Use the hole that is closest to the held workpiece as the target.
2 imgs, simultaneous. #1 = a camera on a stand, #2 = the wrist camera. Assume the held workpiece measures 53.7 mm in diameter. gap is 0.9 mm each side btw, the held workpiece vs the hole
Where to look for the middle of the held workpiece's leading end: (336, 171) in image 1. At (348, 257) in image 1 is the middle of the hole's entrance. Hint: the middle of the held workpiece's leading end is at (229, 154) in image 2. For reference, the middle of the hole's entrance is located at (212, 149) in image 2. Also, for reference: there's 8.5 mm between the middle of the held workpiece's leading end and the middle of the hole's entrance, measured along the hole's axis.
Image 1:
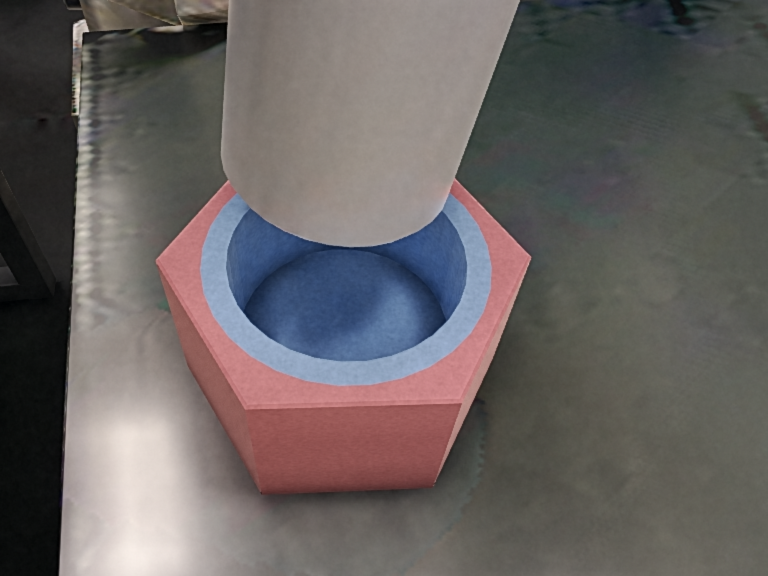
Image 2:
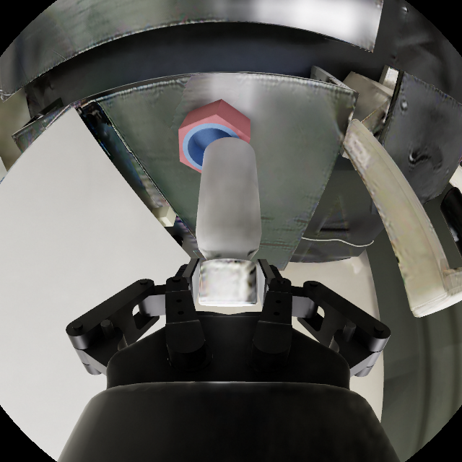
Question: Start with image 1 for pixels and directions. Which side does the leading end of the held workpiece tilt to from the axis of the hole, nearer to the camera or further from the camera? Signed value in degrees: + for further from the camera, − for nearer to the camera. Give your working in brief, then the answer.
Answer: Leading end at (336, 171)
30 mm back along its center line: (359, 59)
If it were straight, that would be at (338, 65)
The difference has a component of 8.9 px further from the camera
At about 3.01 px/mm, that's 8.9 / 3.01 = 3.0 mm
Its rear end leans asin(3.0 / 30) = 6° that way, so its leading end points nearer to the camera
=> -6
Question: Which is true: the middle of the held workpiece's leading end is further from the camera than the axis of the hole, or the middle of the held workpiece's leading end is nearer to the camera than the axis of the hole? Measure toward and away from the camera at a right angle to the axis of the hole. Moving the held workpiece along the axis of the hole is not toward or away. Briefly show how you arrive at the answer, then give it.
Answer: Image 1: leading end at (336, 171), hole at (348, 257)
Image 2: leading end at (229, 154), hole at (212, 149)
Let g be the gap along the axis, d the offset away from image 1's camera, and s the offset to the right in image 1
s ≈ -3.5 mm
In image 1 it looks 20.2 mm out along the axis: 0.62 g + 0.78 d + 0.01 s = 20.2
In image 2 it looks 18.8 mm across the axis (right is positive): 1.0 d + 0.08 s = 18.8
Solving: g = 8.6 mm, d = 19.1 mm
=> Further
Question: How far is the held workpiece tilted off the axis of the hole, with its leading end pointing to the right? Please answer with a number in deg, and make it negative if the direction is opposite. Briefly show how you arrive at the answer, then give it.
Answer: Leading end at (336, 171)
30 mm back along its center line: (359, 59)
If it were straight, that would be at (338, 65)
The difference has a component of 20.8 px to the right
At about 4.87 px/mm, that's 20.8 / 4.87 = 4.3 mm
Its rear end leans asin(4.3 / 30) = 8° that way, so its leading end points to the left
=> -8
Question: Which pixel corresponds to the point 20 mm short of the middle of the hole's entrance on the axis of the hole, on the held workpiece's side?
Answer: (351, 197)
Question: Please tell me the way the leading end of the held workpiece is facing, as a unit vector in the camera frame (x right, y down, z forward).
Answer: [-0.21, 0.66, 0.73]
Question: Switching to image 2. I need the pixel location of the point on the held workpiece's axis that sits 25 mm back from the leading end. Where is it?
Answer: (229, 172)
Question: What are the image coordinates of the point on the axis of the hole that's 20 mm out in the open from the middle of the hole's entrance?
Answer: (209, 160)
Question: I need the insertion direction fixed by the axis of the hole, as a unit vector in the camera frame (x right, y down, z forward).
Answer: [0.07, -0.84, 0.54]
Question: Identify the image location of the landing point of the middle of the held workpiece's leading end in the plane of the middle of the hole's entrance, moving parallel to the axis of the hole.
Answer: (230, 150)
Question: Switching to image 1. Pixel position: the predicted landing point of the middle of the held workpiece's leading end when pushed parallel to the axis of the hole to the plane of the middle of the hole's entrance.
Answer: (335, 196)
